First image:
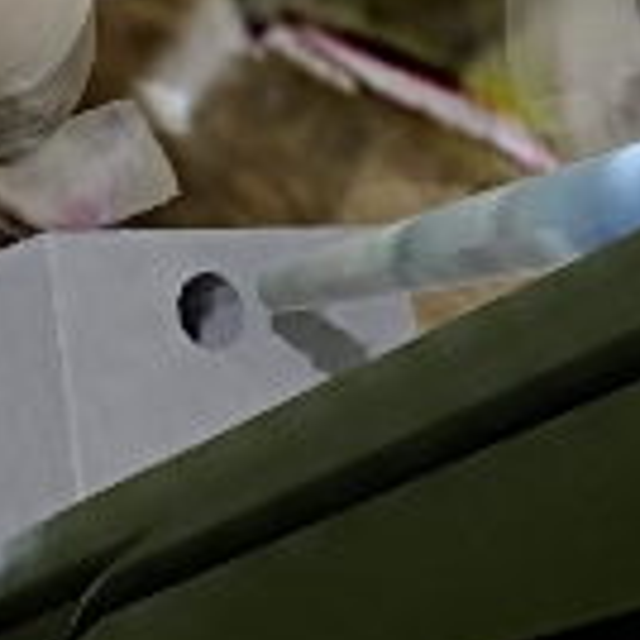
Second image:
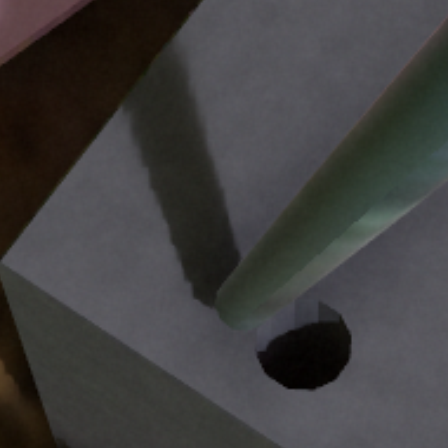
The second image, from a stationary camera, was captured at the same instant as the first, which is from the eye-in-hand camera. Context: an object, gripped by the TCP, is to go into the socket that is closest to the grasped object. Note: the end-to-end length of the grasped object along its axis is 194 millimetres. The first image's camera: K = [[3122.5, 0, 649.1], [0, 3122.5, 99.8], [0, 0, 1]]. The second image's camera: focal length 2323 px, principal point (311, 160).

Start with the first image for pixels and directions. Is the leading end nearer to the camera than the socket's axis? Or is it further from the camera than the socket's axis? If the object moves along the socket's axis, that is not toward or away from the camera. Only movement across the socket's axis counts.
Further
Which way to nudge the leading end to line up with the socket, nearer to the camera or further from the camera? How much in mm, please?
Nearer, 4.2 mm
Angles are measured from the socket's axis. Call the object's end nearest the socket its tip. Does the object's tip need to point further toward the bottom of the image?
Yes
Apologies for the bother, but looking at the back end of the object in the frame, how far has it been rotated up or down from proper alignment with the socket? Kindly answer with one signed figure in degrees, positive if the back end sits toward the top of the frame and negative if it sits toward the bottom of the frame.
-2°
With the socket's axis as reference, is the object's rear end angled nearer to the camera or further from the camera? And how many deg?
Nearer, 17 degrees
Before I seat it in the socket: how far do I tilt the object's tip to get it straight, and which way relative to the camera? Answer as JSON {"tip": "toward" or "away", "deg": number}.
{"tip": "toward", "deg": 17}
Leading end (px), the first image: (279, 289)
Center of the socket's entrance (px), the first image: (211, 311)
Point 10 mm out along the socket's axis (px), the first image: (287, 285)
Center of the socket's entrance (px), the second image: (303, 344)
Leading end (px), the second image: (241, 304)
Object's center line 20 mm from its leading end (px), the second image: (338, 213)
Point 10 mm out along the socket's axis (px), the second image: (304, 291)
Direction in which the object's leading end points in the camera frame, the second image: [-0.29, 0.30, 0.91]
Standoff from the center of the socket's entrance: 3.4 mm
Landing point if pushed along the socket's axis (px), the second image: (242, 321)
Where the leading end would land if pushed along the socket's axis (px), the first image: (253, 298)
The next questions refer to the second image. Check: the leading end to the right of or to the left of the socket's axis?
Left
